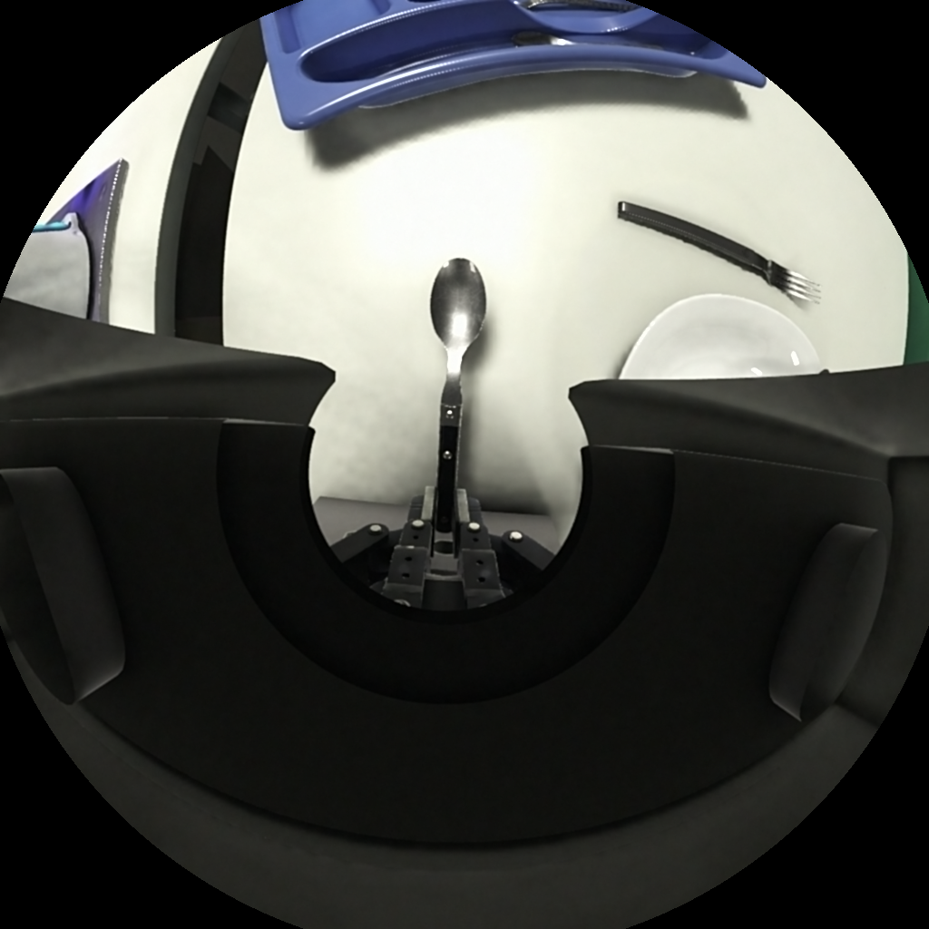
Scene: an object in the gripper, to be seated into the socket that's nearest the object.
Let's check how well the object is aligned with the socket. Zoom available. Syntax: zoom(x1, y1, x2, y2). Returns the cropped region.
zoom(370, 430, 500, 560)
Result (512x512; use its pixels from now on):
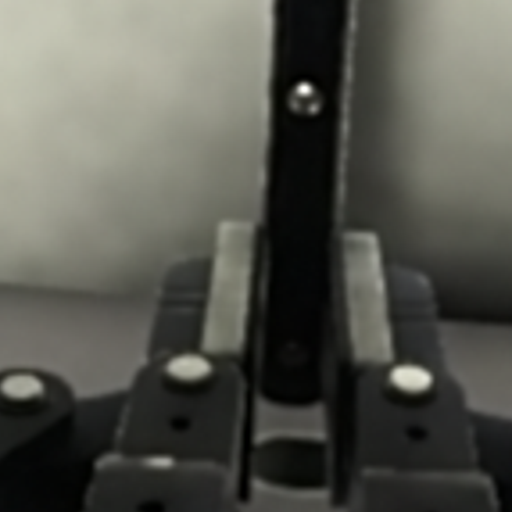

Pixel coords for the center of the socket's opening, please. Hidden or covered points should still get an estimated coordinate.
(300, 463)

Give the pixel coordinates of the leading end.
(291, 405)

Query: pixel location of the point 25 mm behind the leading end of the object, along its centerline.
(298, 263)

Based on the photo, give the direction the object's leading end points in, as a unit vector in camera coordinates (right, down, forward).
[-0.07, 0.91, 0.40]

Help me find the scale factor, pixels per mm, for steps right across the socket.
6.4

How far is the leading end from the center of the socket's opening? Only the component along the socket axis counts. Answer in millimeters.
9.5 mm

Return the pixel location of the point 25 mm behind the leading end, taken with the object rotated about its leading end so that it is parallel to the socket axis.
(298, 263)

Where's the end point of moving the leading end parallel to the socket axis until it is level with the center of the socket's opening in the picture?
(288, 453)

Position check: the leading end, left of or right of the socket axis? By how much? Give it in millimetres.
1.8 mm left

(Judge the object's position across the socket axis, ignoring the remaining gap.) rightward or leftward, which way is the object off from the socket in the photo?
leftward
